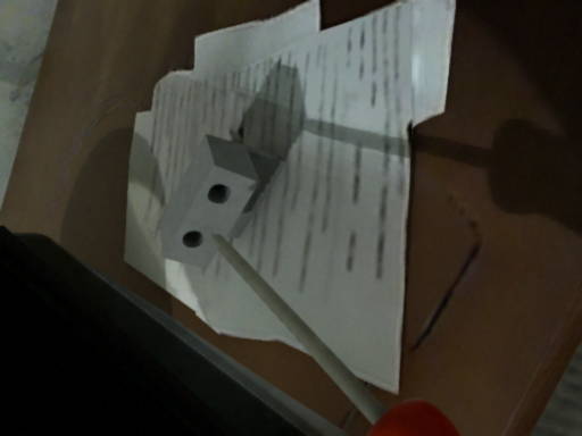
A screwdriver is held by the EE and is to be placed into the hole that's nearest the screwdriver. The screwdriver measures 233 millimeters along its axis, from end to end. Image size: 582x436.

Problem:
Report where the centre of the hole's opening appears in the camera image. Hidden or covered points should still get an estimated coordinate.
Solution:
(219, 194)
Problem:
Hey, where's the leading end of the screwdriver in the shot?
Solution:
(212, 234)
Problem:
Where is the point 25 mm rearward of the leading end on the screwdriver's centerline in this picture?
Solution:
(235, 259)
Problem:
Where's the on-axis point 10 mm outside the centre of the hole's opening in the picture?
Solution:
(222, 205)
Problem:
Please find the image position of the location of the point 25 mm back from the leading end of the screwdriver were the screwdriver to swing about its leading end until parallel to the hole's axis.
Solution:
(221, 270)
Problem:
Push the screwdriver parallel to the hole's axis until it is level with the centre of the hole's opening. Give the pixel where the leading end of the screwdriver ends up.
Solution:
(205, 203)
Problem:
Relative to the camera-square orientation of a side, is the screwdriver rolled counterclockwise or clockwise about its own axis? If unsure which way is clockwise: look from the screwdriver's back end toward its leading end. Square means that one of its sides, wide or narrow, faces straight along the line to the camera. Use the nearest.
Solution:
clockwise
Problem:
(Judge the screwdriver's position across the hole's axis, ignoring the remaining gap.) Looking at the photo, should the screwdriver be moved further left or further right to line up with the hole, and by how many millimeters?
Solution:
Further right, 8 mm
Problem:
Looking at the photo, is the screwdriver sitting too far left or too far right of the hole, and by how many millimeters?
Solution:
Too far left, 8 mm
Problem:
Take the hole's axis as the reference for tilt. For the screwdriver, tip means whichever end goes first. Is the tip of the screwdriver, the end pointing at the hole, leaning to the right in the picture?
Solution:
No
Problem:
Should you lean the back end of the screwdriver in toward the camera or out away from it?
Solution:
away
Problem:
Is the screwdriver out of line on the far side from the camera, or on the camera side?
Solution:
On the far side from the camera, 4 mm.
